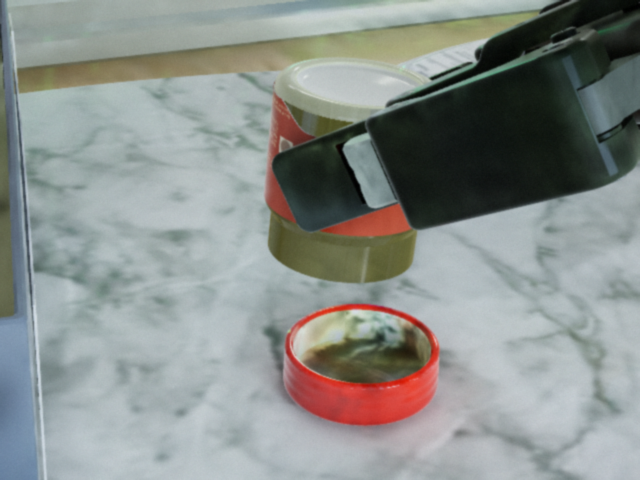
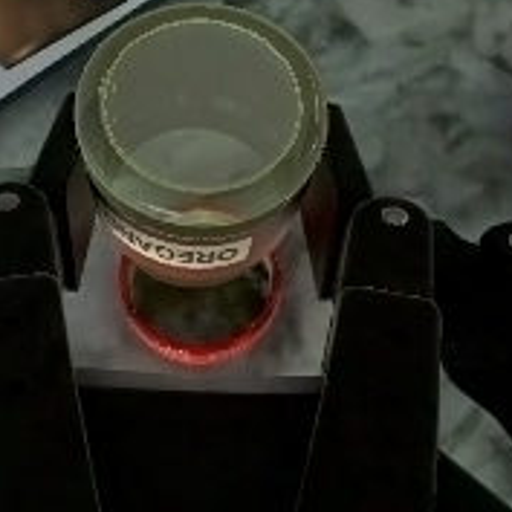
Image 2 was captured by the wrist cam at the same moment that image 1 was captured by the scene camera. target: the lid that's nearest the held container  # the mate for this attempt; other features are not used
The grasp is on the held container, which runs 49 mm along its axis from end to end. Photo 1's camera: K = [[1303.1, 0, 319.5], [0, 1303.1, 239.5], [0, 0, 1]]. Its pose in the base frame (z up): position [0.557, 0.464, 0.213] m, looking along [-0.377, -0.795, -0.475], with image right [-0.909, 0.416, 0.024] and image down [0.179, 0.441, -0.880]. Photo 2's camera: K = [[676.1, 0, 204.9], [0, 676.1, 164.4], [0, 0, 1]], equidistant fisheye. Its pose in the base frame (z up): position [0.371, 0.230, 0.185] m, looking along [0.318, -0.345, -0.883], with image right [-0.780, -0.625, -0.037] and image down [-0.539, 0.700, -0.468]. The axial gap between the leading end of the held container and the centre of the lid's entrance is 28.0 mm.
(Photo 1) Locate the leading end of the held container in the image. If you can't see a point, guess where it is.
(340, 249)
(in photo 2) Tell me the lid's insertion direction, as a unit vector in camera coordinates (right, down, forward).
[0.04, 0.47, 0.88]
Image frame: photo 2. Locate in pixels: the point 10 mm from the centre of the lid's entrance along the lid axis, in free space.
(197, 261)
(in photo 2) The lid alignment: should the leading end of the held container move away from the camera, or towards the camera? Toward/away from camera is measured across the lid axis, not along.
Towards
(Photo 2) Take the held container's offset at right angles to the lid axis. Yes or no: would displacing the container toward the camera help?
Yes
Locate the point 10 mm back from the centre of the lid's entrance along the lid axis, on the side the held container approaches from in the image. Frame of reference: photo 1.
(363, 312)
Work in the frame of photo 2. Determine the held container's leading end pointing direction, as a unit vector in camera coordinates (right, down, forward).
[-0.04, 0.42, 0.91]
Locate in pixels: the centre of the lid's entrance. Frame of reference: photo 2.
(199, 274)
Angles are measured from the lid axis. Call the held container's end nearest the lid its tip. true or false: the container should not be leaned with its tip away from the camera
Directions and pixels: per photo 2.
true
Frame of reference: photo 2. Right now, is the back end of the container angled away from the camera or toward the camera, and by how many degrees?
Toward the camera, 3 degrees
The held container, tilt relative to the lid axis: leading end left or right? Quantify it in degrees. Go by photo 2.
Left, 4 degrees
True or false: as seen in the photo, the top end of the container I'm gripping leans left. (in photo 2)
False
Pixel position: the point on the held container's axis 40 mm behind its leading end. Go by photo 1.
(357, 112)
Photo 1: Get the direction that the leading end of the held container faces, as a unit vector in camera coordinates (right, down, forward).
[-0.10, 0.90, 0.43]
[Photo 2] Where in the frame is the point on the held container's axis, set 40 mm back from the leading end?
(199, 121)
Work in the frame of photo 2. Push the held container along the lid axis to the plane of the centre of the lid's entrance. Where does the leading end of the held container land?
(200, 247)
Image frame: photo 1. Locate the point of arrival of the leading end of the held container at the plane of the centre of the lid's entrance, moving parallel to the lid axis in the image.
(337, 335)
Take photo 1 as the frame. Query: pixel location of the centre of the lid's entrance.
(362, 342)
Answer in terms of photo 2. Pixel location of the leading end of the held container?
(194, 204)
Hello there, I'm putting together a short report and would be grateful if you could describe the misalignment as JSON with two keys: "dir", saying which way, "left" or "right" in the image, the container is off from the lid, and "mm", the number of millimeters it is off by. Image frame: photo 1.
{"dir": "left", "mm": 7.1}
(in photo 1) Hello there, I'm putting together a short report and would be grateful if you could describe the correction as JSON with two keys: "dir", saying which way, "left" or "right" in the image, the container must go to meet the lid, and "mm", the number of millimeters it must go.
{"dir": "right", "mm": 7.1}
